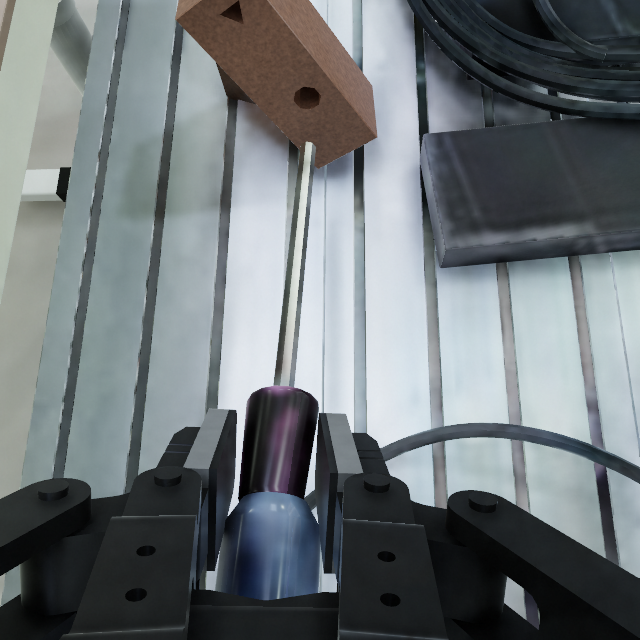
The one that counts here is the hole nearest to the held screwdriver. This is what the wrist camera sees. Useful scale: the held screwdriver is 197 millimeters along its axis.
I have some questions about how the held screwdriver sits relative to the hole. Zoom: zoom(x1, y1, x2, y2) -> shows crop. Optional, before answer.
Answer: zoom(210, 40, 420, 250)
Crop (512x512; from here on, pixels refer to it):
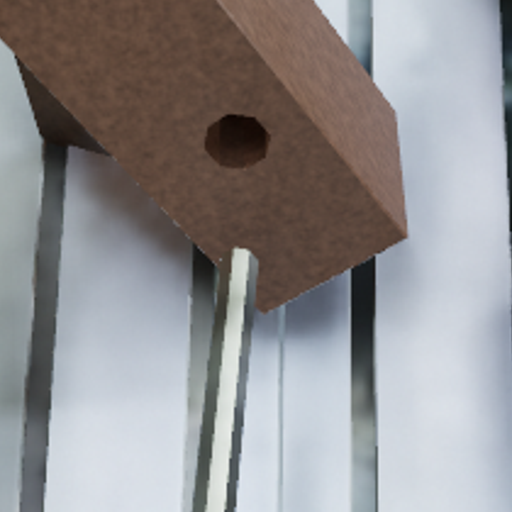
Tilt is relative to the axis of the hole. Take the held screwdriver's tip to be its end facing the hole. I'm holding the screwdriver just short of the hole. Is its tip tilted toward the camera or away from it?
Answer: Away from the camera.
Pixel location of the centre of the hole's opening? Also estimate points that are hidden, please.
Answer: (237, 142)
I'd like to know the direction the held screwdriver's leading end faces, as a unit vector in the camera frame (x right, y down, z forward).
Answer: [0.05, -0.82, 0.57]
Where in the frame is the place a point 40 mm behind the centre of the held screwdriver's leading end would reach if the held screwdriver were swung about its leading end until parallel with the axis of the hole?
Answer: (240, 472)
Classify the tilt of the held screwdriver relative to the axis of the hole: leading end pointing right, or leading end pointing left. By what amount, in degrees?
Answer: Right, 4°
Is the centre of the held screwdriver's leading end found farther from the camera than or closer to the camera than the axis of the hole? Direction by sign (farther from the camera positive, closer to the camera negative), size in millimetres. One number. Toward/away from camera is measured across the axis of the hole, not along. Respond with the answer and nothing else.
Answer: 0
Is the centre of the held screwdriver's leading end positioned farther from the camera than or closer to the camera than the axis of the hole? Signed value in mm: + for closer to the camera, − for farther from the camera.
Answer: 0
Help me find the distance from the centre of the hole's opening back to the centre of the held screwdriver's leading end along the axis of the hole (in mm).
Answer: 28 mm
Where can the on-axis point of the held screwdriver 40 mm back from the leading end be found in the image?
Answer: (218, 464)
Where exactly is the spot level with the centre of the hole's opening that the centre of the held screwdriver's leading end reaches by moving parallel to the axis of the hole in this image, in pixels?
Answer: (237, 140)
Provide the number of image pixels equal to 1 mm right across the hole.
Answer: 6.3
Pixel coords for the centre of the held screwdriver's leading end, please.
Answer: (238, 263)
